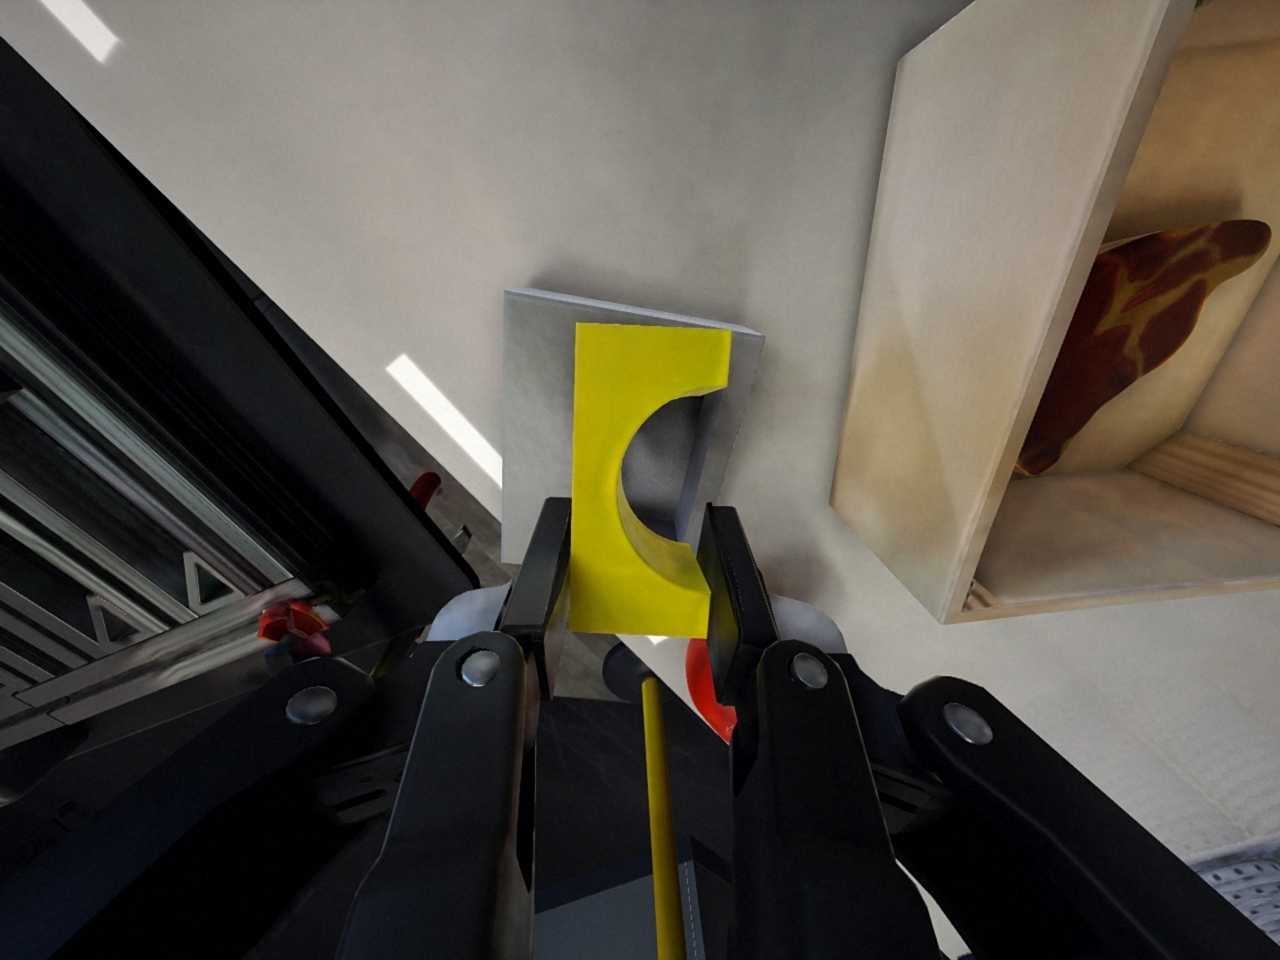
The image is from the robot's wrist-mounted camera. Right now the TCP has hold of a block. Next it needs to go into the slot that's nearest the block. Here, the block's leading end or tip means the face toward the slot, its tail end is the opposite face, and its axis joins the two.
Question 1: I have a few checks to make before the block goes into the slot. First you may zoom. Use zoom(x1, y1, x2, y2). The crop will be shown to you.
zoom(470, 160, 900, 590)
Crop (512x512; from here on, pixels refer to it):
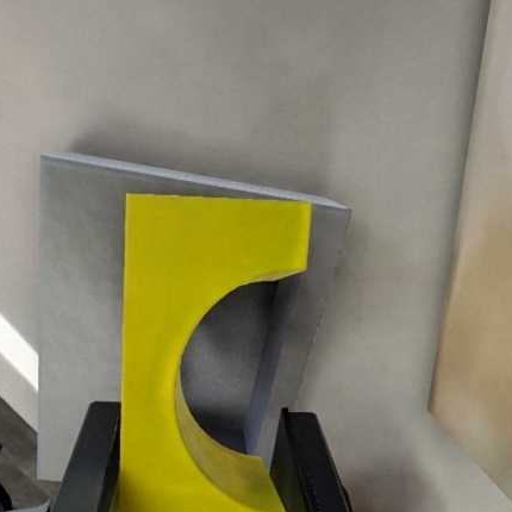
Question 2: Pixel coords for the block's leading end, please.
x=205, y=368
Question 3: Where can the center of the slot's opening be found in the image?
x=220, y=367
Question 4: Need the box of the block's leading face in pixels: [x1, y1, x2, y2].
[139, 227, 276, 496]
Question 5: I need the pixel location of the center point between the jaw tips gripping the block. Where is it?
x=202, y=442
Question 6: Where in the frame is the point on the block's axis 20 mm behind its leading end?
x=206, y=382
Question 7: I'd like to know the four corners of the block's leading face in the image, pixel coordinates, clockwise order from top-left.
x=147, y=227, x=276, y=234, x=257, y=496, x=139, y=491
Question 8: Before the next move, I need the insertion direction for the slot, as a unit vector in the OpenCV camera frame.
[-0.04, -0.46, 0.89]
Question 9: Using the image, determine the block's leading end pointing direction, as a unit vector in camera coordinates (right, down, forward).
[-0.01, -0.16, 0.99]
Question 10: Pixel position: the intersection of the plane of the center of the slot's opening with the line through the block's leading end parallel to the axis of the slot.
x=202, y=345
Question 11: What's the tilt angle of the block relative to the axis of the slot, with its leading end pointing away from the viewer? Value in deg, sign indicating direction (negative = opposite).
19
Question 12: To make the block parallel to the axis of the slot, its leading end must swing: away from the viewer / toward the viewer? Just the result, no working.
toward
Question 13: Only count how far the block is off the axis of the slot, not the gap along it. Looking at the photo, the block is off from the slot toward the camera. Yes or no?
Yes
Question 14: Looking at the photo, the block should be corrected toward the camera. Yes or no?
No
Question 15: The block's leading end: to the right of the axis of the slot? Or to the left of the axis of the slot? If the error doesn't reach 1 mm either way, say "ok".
left
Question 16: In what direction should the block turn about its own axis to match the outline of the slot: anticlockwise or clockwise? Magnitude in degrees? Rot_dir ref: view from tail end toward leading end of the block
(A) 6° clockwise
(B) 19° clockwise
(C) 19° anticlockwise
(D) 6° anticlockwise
A
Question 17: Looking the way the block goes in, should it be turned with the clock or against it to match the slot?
With it
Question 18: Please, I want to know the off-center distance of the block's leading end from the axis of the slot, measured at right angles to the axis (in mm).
7.7 mm
